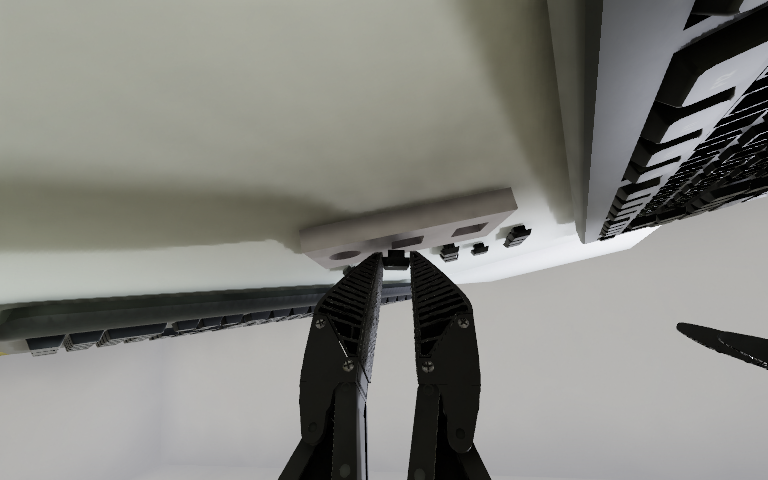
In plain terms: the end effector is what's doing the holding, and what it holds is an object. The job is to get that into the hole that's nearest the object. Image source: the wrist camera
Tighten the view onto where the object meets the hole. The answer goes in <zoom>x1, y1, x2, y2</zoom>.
<zoom>350, 190, 450, 290</zoom>
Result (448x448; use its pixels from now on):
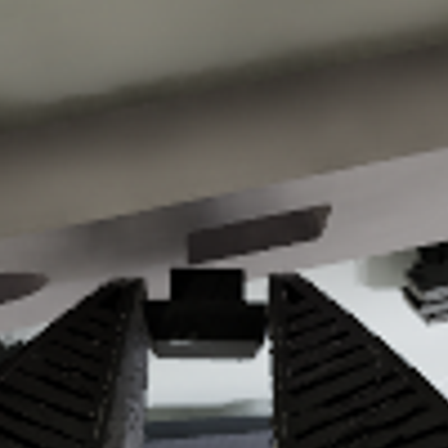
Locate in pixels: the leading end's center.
[207, 277]
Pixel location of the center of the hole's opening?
[256, 236]
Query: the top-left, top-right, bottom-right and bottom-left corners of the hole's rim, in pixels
[186, 232], [333, 202], [319, 239], [187, 266]
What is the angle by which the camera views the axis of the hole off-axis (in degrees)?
77°
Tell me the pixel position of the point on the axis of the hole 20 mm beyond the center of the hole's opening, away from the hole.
[289, 377]
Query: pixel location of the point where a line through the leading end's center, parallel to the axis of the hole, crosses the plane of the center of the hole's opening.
[200, 247]
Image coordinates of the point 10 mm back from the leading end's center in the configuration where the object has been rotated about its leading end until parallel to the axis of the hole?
[222, 348]
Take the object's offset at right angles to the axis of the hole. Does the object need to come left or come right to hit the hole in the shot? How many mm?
Right, 8 mm
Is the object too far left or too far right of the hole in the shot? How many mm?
Left, 8 mm
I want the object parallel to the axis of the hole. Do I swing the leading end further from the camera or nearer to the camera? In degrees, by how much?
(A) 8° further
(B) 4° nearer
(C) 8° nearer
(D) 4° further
B
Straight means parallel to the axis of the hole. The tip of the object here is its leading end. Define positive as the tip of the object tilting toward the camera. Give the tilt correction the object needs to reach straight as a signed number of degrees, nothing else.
4
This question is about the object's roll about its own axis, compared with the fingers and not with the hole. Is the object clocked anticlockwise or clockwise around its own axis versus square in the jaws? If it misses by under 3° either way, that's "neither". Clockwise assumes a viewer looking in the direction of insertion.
Clockwise
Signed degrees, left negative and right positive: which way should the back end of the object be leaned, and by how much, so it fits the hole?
+13°
